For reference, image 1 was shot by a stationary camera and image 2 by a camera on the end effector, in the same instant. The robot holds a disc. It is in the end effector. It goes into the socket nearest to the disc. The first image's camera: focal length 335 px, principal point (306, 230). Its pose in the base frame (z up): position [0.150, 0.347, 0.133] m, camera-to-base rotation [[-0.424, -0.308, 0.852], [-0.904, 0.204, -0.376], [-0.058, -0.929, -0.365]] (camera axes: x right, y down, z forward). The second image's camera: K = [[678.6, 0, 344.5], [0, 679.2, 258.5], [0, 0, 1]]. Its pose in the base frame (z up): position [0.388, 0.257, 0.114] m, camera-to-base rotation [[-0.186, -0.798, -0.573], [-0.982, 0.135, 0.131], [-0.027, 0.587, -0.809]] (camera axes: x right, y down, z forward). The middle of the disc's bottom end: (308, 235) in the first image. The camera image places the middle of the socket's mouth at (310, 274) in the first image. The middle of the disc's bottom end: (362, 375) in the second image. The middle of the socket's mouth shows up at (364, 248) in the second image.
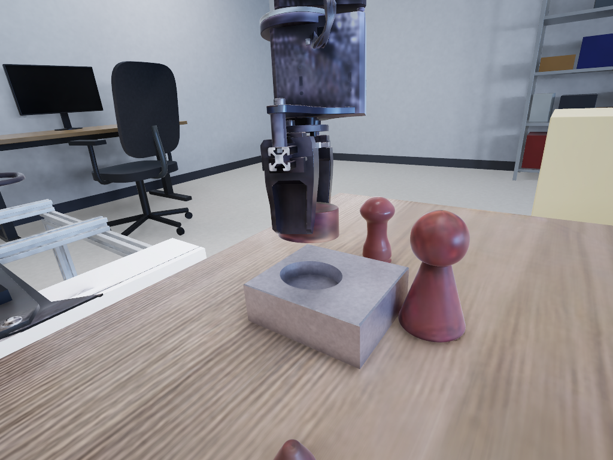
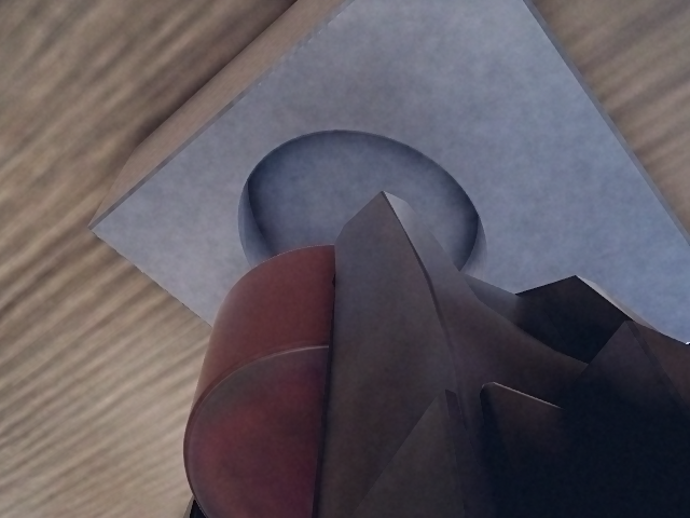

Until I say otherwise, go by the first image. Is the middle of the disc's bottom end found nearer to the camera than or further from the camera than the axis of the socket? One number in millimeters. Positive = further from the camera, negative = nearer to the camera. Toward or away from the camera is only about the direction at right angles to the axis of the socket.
0.2

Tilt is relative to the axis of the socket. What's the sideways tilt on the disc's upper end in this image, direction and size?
Right, 2°

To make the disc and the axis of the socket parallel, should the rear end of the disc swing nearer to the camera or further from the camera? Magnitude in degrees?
6 degrees nearer

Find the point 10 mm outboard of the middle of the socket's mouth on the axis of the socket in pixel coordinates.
(309, 260)

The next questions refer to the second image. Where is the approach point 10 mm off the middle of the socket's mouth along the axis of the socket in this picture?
(363, 288)

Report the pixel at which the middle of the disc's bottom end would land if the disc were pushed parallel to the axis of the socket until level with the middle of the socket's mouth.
(363, 247)

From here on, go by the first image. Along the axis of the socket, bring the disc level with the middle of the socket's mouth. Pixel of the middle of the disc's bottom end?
(310, 274)
